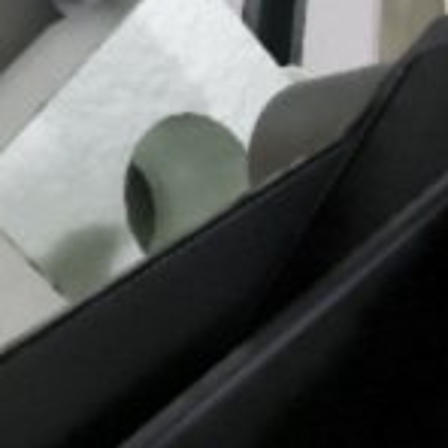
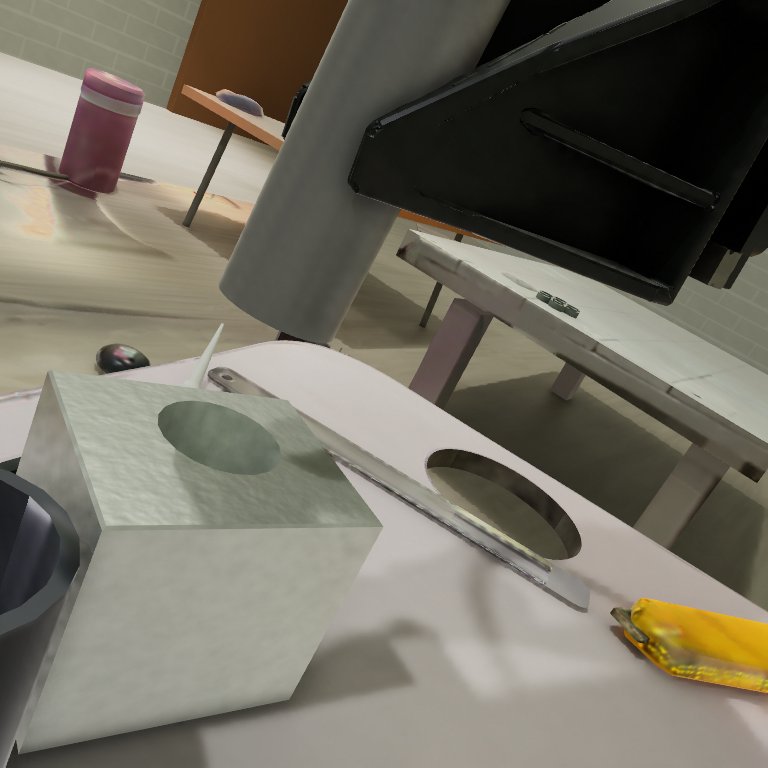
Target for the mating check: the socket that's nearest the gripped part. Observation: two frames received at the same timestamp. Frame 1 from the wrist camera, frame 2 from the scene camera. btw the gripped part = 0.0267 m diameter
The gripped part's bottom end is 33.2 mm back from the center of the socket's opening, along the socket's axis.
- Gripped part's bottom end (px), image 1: [318, 169]
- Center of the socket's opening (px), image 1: [195, 194]
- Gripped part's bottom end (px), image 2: [277, 310]
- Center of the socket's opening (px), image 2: [221, 435]
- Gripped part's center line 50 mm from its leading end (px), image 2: [386, 88]
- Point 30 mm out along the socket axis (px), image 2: [269, 322]
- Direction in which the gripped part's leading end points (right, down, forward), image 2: [-0.47, 0.84, 0.27]
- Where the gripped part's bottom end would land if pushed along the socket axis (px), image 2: [224, 436]
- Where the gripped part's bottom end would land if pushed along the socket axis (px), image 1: [193, 195]
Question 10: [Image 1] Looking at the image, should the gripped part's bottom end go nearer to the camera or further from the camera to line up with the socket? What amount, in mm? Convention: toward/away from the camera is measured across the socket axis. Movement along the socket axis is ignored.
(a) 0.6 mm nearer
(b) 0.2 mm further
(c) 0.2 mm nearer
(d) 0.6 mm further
d
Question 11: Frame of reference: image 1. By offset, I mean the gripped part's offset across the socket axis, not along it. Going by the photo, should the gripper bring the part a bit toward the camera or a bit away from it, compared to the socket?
A bit away from the camera, 0.6 mm.
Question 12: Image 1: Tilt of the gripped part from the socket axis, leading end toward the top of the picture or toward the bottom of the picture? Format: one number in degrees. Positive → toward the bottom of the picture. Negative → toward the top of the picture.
-3
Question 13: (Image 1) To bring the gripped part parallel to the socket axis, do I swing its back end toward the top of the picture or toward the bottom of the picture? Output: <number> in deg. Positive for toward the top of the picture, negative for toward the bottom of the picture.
3
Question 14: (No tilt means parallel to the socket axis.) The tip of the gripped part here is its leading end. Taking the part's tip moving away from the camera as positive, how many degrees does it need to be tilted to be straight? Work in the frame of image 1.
-3°
